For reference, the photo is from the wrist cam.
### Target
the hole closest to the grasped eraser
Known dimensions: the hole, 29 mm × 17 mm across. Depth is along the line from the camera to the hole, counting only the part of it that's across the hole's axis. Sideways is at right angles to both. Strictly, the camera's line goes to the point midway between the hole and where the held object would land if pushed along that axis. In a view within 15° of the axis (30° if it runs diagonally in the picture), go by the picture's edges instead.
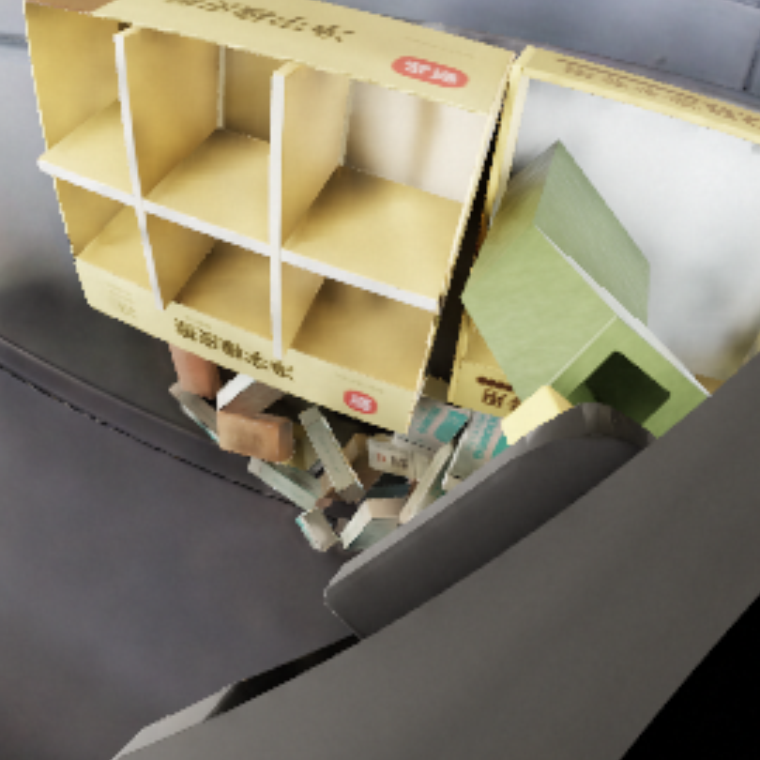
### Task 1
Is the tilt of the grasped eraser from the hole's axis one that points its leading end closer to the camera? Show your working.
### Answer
Leading end at [556, 428]
10 mm back along its center line: [570, 457]
If it were straight, that would be at [574, 458]
The difference has a component of 3.2 px closer to the camera
At about 2.64 px/mm, that's 3.2 / 2.64 = 1.2 mm
Its tail end leans asin(1.2 / 10) = 7° that way, so its leading end points farther from the camera
Final answer: No

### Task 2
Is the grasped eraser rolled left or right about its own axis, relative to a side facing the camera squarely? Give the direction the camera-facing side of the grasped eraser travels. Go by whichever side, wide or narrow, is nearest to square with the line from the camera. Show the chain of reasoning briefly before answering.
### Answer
Across its leading end, its midline runs from [533, 447] to [579, 409]
Square to the camera, that would run from [528, 442] to [583, 415]
So it's rolled about 18° left
Final answer: Left

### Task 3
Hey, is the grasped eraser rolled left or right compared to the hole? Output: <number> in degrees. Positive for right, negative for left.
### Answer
4

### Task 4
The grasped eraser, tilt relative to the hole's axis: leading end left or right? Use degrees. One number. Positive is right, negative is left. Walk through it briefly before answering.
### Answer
Leading end at [556, 428]
10 mm back along its center line: [570, 457]
If it were straight, that would be at [574, 458]
The difference has a component of 2.5 px left
At about 4.57 px/mm, that's 2.5 / 4.57 = 0.5 mm
Its tail end leans asin(0.5 / 10) = 3° that way, so its leading end points right
Final answer: 3

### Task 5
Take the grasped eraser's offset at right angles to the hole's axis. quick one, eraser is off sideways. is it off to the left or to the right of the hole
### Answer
to the left

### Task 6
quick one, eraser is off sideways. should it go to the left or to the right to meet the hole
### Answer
to the right
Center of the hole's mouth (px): [621, 397]
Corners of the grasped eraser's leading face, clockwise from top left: [497, 421], [545, 381], [609, 434], [565, 470]
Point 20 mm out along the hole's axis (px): [664, 452]
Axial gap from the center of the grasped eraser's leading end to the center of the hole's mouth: 3.2 mm
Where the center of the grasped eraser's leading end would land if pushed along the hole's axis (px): [550, 420]
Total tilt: 8°
